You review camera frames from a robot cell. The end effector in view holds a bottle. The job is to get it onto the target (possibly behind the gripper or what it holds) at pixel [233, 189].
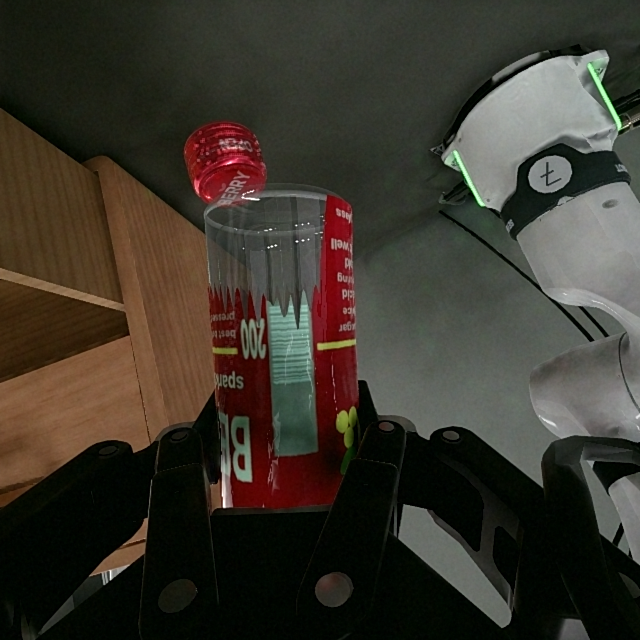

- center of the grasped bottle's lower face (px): [278, 205]
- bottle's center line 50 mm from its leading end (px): [285, 339]
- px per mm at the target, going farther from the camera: 1.6
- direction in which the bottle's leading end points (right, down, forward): [-0.05, -1.00, 0.00]
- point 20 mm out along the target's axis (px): [247, 237]
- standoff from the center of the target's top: 10 mm
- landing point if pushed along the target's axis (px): [270, 182]

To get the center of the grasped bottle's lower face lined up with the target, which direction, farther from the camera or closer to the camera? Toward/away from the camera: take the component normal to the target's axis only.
closer

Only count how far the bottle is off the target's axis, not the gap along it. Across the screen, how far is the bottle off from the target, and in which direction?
14 mm to the right

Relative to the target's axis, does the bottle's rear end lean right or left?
left

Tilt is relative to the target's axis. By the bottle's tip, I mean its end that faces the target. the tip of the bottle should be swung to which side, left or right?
left

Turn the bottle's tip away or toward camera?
away
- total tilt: 19°
